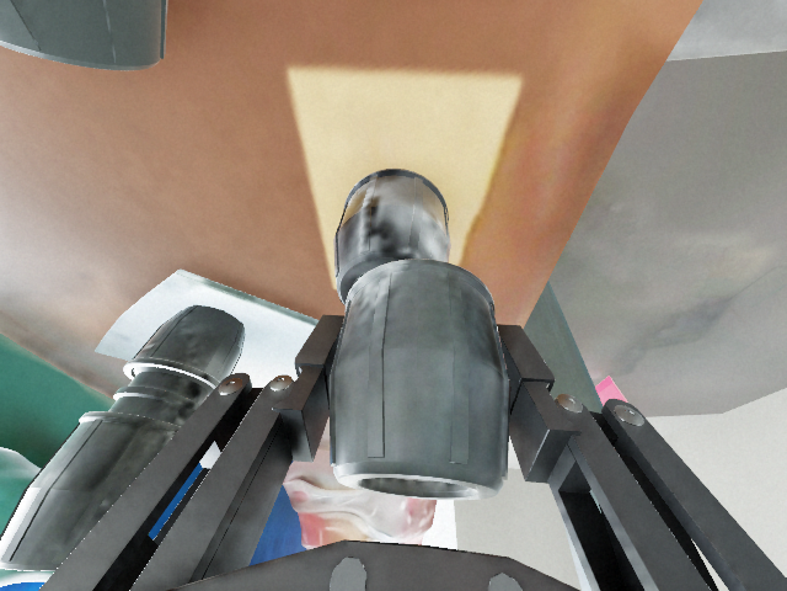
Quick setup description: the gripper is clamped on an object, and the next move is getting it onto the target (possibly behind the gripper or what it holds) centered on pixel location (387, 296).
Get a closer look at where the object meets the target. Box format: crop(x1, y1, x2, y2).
crop(210, 70, 610, 470)
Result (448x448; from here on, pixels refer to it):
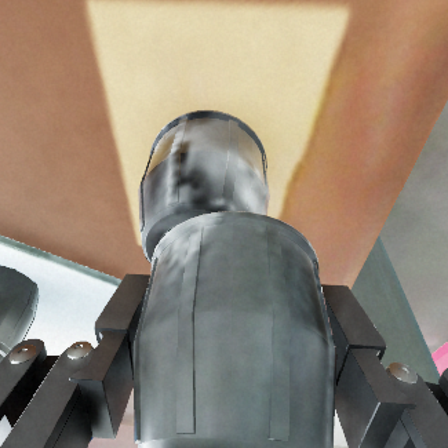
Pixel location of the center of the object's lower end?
(232, 273)
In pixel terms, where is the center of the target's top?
(198, 253)
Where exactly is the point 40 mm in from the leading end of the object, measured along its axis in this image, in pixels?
(230, 431)
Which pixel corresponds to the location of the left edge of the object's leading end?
(153, 268)
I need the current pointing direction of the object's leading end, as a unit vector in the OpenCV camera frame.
[0.07, -0.73, 0.68]
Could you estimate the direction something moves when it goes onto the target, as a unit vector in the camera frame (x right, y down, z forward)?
[0.06, -0.73, 0.68]
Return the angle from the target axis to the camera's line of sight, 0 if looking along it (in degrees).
48°
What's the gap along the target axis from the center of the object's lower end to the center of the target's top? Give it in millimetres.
4.7 mm
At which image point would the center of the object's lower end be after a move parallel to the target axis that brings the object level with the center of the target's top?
(232, 261)
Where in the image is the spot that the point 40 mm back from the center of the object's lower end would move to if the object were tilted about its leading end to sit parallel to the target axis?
(233, 431)
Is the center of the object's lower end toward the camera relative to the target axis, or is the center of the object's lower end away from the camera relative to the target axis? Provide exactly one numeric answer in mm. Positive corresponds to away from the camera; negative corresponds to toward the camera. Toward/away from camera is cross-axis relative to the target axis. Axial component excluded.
2.7
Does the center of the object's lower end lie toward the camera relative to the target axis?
No
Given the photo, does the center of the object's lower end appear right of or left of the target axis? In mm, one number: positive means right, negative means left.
10.2
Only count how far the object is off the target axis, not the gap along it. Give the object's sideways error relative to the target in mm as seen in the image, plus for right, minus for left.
+10.2 mm
